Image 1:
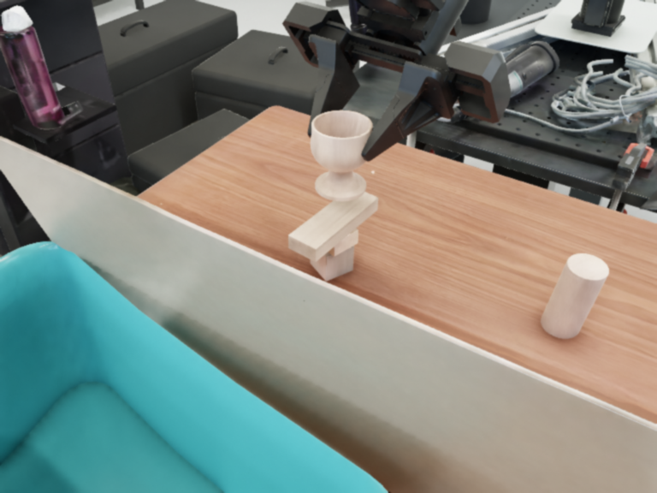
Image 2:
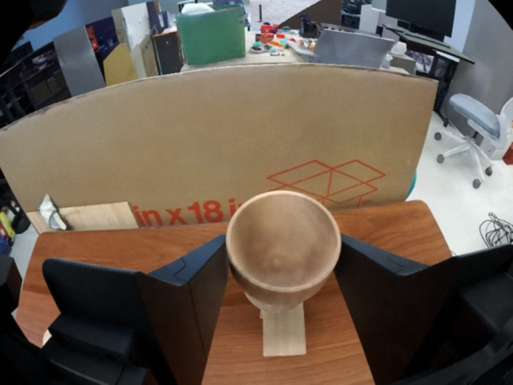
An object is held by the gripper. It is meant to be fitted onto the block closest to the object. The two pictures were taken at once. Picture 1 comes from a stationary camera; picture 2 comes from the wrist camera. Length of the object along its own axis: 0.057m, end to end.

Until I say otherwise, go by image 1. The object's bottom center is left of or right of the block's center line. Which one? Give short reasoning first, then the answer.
Bottom at (340, 187), block at (334, 215)
Gap along the axis ≈ 31.7 mm
Pushed straight on, it lands at (339, 218)
Its miss has a component of 5.0 px right
Scale that way ≈ 1.18 px/mm
Offset = 5.0 / 1.18 = 4.2 mm
=> Right
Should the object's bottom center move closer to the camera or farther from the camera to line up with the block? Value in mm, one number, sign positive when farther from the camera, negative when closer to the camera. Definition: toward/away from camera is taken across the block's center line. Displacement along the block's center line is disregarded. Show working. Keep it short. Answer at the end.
Image 1: bottom at (340, 187), block at (334, 215)
Image 2: bottom at (276, 280), block at (282, 294)
Let g be the gap along the axis, d the offset away from image 1's camera, and s the offset to the right in image 1
s ≈ 4.2 mm
In image 1 it looks 22.6 mm out along the axis: 0.8 g + 0.6 d = 22.6
In image 2 it looks -6.1 mm across the axis (right is positive): 0.8 d - 0.6 s = -6.1
Solving: g = 31.6 mm, d = -4.5 mm
=> 4.5
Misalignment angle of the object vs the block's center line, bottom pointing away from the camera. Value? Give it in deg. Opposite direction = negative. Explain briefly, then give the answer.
If it were straight, the object would be seen about 56° from end-on
It's seen about 57° from end-on
Its upper end leans 57 - 56 = 1° farther from the camera, so its bottom points closer to the camera
=> -1
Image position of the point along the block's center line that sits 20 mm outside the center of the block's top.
(335, 196)
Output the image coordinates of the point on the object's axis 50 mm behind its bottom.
(342, 132)
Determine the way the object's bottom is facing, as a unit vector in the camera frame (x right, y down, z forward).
[-0.01, 0.78, 0.62]
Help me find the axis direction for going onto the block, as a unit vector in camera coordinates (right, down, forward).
[-0.01, 0.77, 0.64]
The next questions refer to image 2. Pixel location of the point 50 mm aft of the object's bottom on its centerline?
(282, 243)
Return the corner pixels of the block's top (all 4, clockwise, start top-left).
(261, 241), (297, 240), (306, 354), (262, 356)
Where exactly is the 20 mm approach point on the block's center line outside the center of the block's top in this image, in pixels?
(284, 286)
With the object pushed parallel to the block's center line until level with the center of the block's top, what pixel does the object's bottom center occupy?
(274, 293)
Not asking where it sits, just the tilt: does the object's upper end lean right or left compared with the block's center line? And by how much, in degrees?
Right, 1°
